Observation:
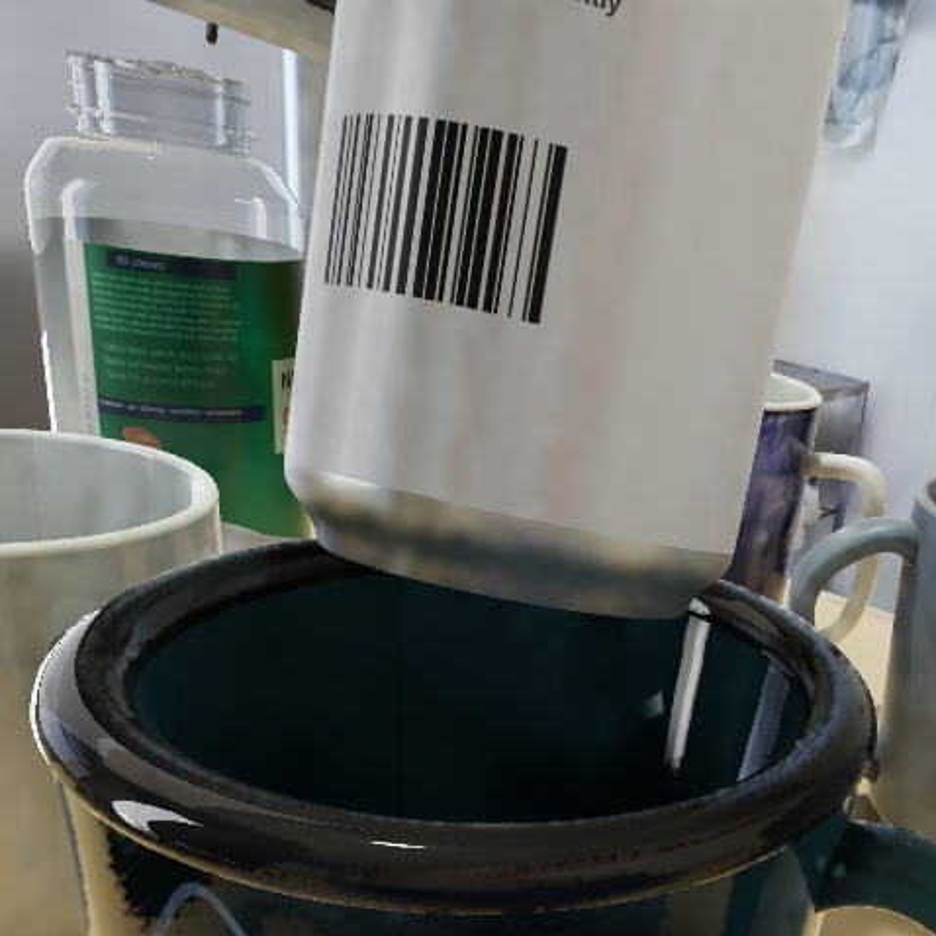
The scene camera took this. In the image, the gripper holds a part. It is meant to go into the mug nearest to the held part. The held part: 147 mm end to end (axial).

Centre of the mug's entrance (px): (490, 647)
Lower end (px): (508, 578)
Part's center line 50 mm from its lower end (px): (581, 152)
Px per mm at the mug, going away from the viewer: 3.0
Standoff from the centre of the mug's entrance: 11.0 mm
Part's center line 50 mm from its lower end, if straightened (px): (534, 126)
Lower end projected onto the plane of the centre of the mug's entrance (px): (503, 658)

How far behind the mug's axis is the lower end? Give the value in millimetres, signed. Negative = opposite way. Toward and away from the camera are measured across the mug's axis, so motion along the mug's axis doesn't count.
-3.3

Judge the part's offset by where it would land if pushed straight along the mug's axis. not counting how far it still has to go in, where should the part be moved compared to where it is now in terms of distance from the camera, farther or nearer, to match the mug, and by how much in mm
farther, 3.3 mm

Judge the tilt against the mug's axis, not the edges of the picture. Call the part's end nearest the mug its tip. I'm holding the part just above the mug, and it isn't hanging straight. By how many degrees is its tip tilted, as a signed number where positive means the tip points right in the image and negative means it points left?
-6°

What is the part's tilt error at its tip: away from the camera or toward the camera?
The tip is off by 14° toward the camera.

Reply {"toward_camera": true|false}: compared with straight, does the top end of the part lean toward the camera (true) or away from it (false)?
{"toward_camera": false}
